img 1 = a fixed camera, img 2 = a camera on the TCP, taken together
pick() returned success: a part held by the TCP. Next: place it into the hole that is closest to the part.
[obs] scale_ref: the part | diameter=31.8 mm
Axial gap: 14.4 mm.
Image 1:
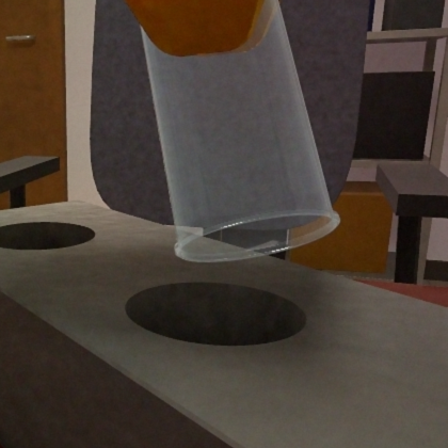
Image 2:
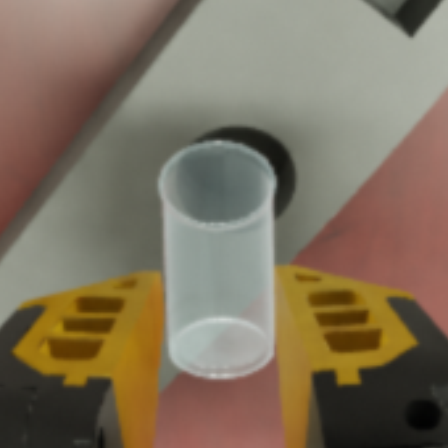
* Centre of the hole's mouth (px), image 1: (212, 309)
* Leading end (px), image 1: (254, 237)
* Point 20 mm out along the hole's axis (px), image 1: (217, 213)
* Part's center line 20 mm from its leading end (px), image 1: (233, 140)
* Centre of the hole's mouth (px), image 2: (236, 181)
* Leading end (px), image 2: (217, 184)
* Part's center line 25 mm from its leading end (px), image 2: (219, 252)
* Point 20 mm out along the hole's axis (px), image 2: (237, 215)
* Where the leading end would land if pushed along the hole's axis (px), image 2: (217, 161)
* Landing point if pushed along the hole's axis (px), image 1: (249, 304)

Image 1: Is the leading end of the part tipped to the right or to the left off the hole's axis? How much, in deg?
15° right

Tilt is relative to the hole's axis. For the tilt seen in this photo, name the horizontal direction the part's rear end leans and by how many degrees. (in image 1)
Left, 15°

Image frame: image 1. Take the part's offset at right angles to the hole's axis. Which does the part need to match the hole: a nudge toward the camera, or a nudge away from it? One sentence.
It needs a nudge toward the camera.

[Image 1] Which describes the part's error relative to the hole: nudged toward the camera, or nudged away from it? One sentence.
It's nudged away from the camera.

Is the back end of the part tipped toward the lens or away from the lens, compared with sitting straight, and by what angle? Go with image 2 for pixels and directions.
Away from the lens, 15°

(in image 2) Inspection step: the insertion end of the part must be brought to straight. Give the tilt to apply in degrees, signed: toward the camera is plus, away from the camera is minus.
-15°
